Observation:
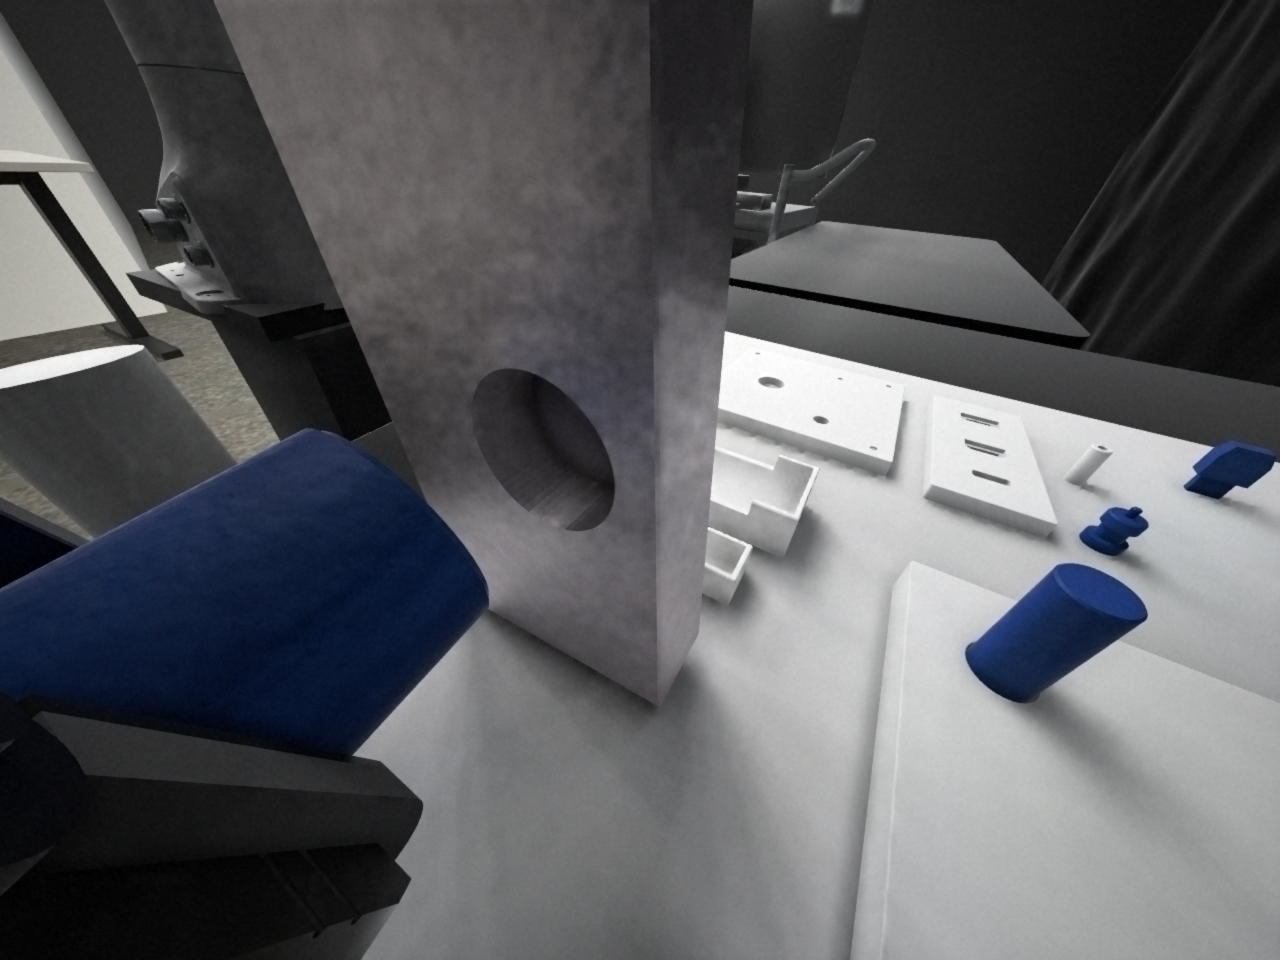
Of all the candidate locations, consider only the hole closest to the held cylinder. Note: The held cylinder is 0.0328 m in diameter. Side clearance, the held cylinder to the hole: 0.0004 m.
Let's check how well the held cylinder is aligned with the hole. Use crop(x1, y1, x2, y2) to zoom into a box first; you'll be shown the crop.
crop(0, 90, 750, 840)
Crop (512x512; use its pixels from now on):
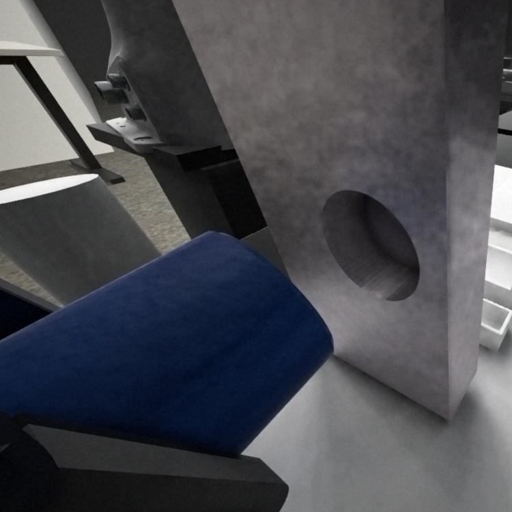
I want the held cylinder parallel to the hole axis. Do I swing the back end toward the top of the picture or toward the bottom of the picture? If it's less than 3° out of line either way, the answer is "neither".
Up
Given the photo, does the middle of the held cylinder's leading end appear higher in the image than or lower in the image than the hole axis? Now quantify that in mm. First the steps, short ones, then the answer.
Leading end at (275, 297), hole at (367, 251)
Gap along the axis ≈ 25.7 mm
Pushed straight in, it lands at (362, 240)
Its miss has a component of 11.5 px toward the top of the picture
Scale that way ≈ 3.79 px/mm
Offset = 11.5 / 3.79 = 3.0 mm
So: Higher, 3.0 mm
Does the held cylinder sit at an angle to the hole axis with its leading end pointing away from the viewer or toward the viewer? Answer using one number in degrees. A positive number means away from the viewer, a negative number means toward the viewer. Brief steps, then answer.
If it were straight, the held cylinder would be seen about 73° from end-on
It's seen about 78° from end-on
Its back end leans 78 - 73 = 5° away from the viewer, so its leading end points toward the viewer
So: -5
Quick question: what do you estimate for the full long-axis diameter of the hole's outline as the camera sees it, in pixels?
128 px
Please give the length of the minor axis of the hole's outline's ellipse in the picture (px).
74 px
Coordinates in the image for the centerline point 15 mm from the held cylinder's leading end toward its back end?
(199, 356)
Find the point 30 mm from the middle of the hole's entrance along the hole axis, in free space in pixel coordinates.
(264, 323)
